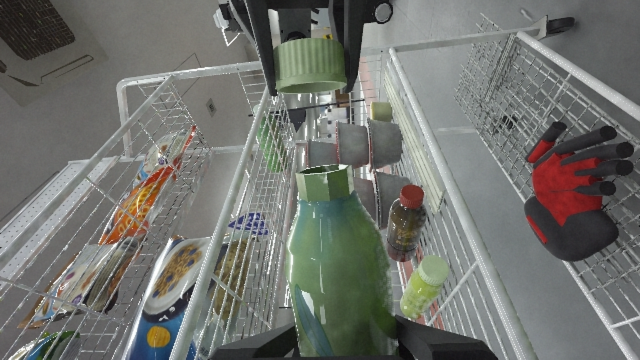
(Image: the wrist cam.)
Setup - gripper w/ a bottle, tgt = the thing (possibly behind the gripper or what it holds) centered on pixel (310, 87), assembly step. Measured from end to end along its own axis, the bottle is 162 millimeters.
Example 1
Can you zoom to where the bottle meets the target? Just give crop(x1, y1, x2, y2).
crop(180, 0, 540, 360)
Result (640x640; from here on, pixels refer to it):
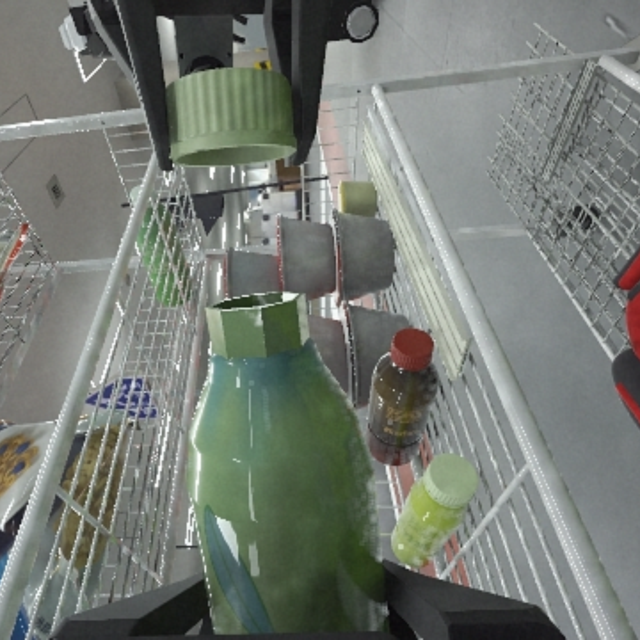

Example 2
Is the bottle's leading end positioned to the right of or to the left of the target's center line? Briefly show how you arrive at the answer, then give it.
Leading end at [255, 300], target at [232, 156]
Gap along the axis ≈ 36.9 mm
Pushed straight in, it lands at [242, 155]
Its miss has a component of 9.7 px to the right
Scale that way ≈ 3.98 px/mm
Offset = 9.7 / 3.98 = 2.4 mm
So: Right

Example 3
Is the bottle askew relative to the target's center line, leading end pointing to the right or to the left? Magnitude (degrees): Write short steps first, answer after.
Leading end at [255, 300]
50 mm back along its center line: [279, 469]
If it were straight, that would be at [270, 469]
The difference has a component of 8.7 px to the right
At about 3.45 px/mm, that's 8.7 / 3.45 = 2.5 mm
Its tail end leans asin(2.5 / 50) = 3° that way, so its leading end points to the left
So: 3 deg left
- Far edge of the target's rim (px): [233, 164]
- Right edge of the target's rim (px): [288, 151]
